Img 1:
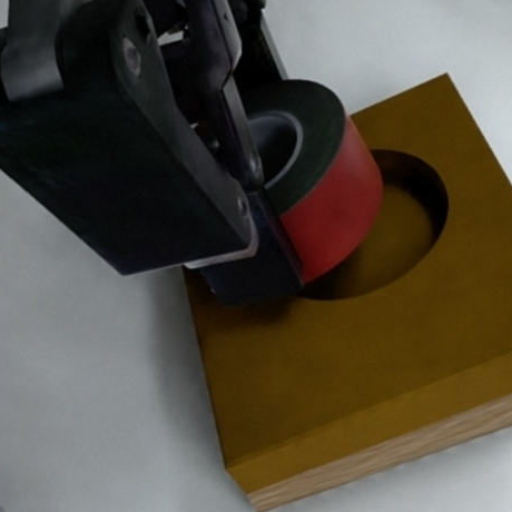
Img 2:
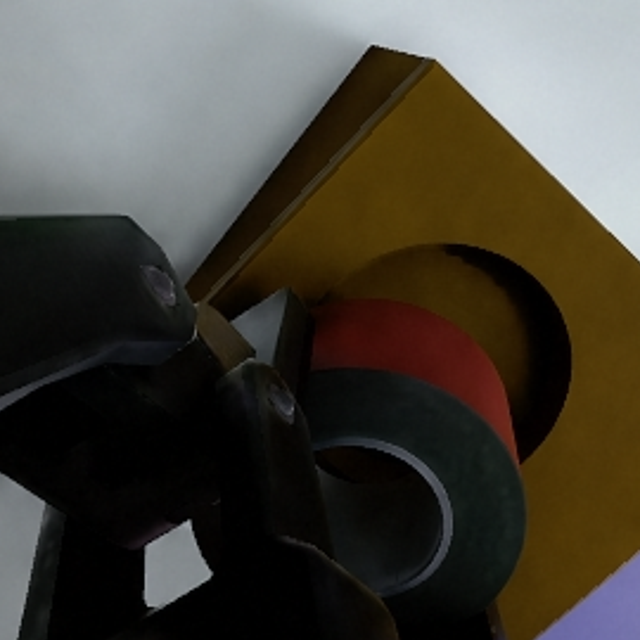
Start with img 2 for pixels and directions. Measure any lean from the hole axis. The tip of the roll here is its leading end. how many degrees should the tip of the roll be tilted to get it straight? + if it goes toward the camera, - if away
-3°
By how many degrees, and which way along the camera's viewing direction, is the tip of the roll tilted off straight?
3° toward the camera
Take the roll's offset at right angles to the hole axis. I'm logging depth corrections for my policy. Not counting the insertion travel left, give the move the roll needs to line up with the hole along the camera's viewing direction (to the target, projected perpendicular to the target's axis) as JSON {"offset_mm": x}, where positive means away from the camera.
{"offset_mm": -4.8}
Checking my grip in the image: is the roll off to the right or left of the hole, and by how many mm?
Left, 13.5 mm
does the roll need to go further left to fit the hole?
no
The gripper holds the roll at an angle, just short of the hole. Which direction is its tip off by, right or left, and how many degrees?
Right, 6 degrees
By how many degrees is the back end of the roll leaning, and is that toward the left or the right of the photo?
6°, toward the left.
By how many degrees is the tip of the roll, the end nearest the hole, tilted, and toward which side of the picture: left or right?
6° to the right
